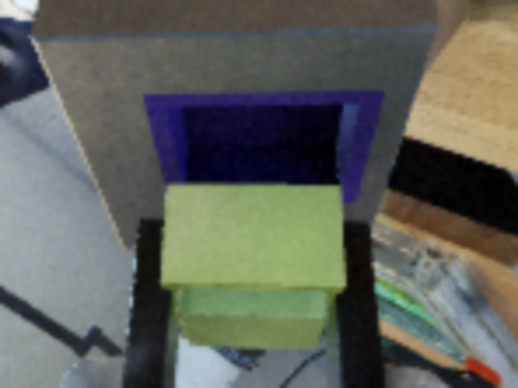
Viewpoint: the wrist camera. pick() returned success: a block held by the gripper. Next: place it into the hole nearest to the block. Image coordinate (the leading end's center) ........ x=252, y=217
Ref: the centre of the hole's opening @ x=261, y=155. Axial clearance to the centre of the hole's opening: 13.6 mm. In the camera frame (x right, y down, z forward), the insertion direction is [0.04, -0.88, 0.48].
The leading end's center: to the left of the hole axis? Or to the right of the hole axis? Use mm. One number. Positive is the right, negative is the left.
-2
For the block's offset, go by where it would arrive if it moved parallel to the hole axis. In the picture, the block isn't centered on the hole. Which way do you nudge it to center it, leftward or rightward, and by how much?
Rightward, 2 mm
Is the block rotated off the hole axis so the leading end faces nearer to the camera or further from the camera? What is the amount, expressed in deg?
Nearer, 4°
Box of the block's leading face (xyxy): [166, 183, 340, 245]
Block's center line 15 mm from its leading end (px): x=252, y=288
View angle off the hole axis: 59°
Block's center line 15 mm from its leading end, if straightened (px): x=252, y=286
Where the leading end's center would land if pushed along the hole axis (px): x=252, y=160
